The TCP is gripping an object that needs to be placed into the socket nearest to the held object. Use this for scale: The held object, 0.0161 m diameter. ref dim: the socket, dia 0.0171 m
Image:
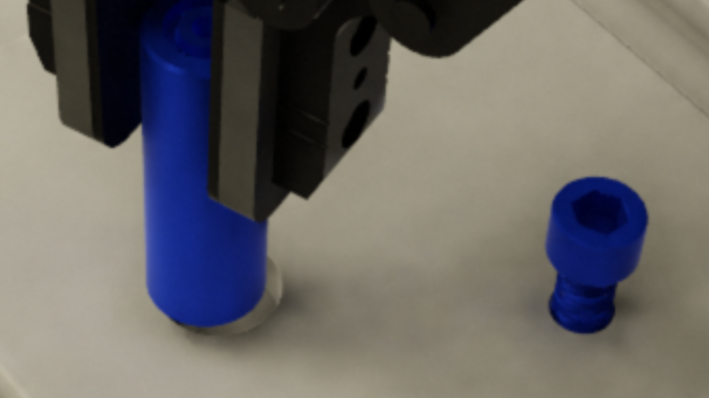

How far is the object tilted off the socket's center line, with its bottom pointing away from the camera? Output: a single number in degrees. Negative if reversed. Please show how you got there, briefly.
If it were straight, the object would be seen about 40° from end-on
It's seen about 38° from end-on
Its upper end leans 40 - 38 = 2° toward the camera, so its bottom points away from the camera
=> 2
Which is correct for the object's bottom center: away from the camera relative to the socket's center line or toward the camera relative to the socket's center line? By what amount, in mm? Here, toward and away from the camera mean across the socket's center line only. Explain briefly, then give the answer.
Bottom at [206, 281], socket at [218, 284]
Gap along the axis ≈ 3.7 mm
Pushed straight in, it lands at [205, 298]
Its miss has a component of 14.0 px toward the camera
Scale that way ≈ 5.71 px/mm
Offset = 14.0 / 5.71 = 2.5 mm
=> Toward, 2.5 mm
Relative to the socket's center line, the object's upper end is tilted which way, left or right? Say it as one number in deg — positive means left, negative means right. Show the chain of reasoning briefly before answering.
Bottom at [206, 281]
30 mm back along its center line: [206, 133]
If it were straight, that would be at [209, 129]
The difference has a component of 3.0 px left
At about 7.98 px/mm, that's 3.0 / 7.98 = 0.4 mm
Its upper end leans asin(0.4 / 30) = 1° that way, so its bottom points right
=> 1
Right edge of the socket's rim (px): [282, 286]
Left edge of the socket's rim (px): [154, 283]
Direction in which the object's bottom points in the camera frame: [-0.05, 0.65, 0.76]
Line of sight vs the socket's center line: 39 degrees
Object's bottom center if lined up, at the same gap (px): [218, 267]
